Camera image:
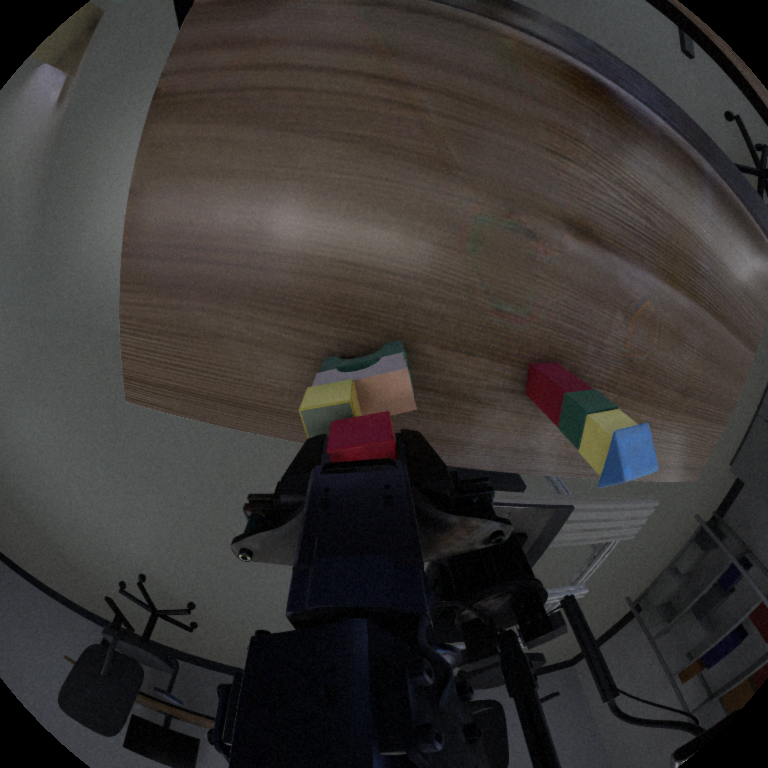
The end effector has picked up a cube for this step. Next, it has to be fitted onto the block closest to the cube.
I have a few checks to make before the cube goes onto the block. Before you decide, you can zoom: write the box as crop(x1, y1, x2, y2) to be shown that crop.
crop(260, 320, 490, 550)
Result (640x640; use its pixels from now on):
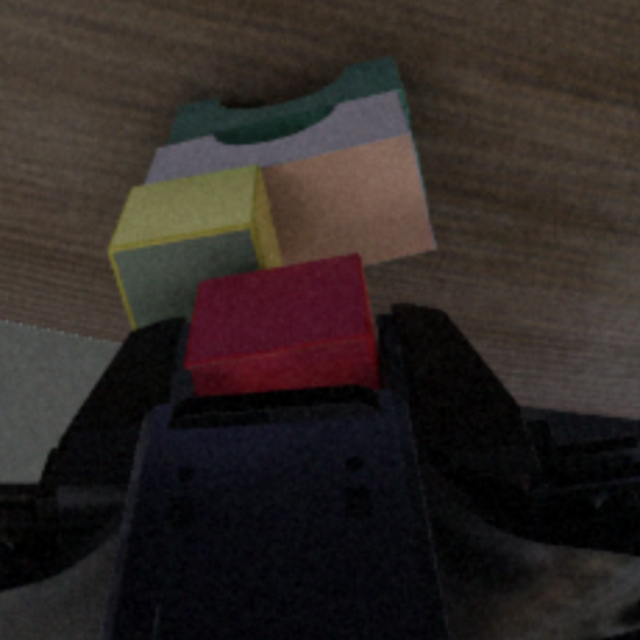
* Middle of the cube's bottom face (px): [293, 330]
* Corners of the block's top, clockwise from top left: [104, 248], [255, 222], [287, 354], [146, 376]
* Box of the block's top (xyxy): [104, 222, 287, 376]
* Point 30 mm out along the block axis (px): [182, 394]
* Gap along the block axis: 5.2 mm
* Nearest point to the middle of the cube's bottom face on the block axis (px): [195, 317]
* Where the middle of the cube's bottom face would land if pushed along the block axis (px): [293, 316]
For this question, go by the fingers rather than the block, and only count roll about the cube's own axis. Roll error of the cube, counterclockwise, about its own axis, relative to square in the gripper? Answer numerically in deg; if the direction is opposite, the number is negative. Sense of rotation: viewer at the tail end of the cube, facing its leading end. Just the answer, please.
+6
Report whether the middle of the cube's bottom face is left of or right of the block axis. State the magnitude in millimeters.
Right, 18.8 mm
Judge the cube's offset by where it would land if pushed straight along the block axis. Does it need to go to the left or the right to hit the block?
left
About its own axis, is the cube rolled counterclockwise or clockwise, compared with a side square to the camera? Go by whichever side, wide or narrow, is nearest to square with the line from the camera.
Counterclockwise
